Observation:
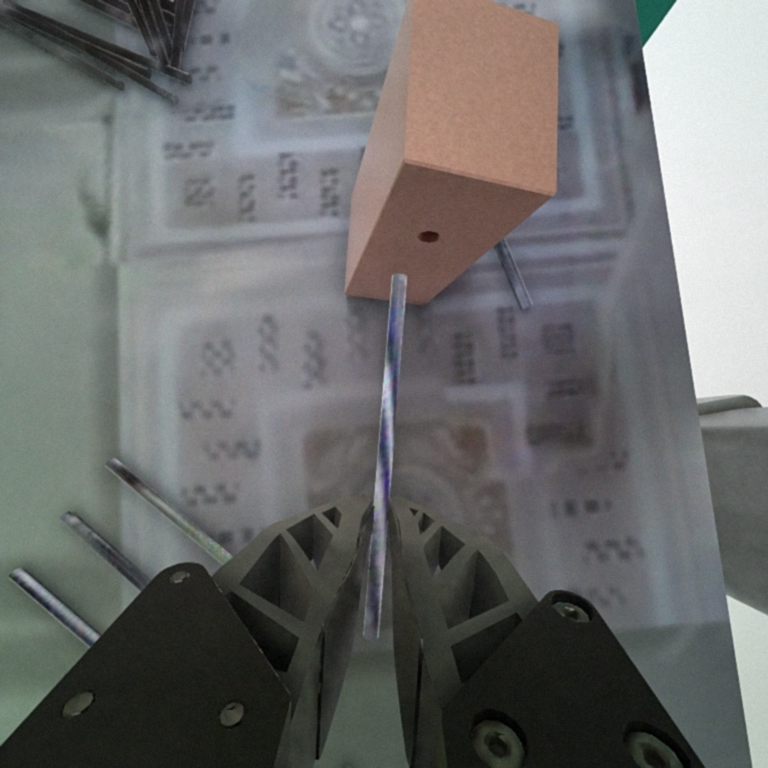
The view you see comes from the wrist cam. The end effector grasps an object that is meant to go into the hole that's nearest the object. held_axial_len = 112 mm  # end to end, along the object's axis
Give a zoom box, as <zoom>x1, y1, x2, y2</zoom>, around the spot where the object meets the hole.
<zoom>330, 200, 540, 410</zoom>
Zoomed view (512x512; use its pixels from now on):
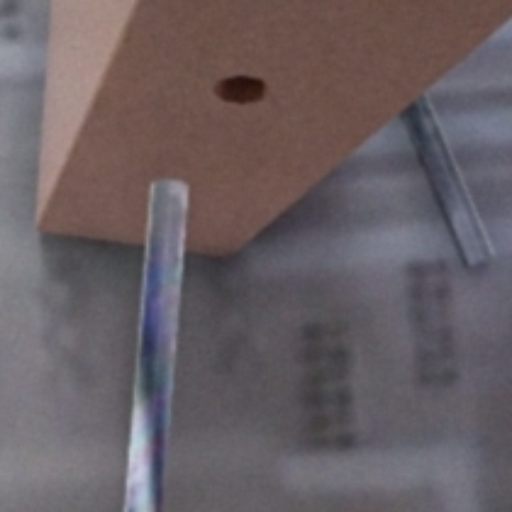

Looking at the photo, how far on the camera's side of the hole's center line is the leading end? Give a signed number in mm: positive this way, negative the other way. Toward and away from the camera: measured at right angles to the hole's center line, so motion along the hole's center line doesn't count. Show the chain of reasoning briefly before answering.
Leading end at (169,184), hole at (241,90)
Gap along the axis ≈ 10.1 mm
Pushed straight in, it lands at (174,110)
Its miss has a component of 21.9 px away from the camera
Scale that way ≈ 3.78 px/mm
Offset = 21.9 / 3.78 = 5.8 mm
=> -5.8

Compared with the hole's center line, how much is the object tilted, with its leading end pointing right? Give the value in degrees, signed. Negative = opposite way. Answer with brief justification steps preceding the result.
Leading end at (169,184)
30 mm back along its center line: (151,417)
If it were straight, that would be at (156,415)
The difference has a component of 5.8 px left
At about 7.89 px/mm, that's 5.8 / 7.89 = 0.7 mm
Its tail end leans asin(0.7 / 30) = 1° that way, so its leading end points right
=> 1

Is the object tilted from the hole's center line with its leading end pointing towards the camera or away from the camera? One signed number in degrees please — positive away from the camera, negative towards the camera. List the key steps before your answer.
If it were straight, the object would be seen about 68° from end-on
It's seen about 73° from end-on
Its tail end leans 73 - 68 = 5° away from the camera, so its leading end points towards the camera
=> -5
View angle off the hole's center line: 63°
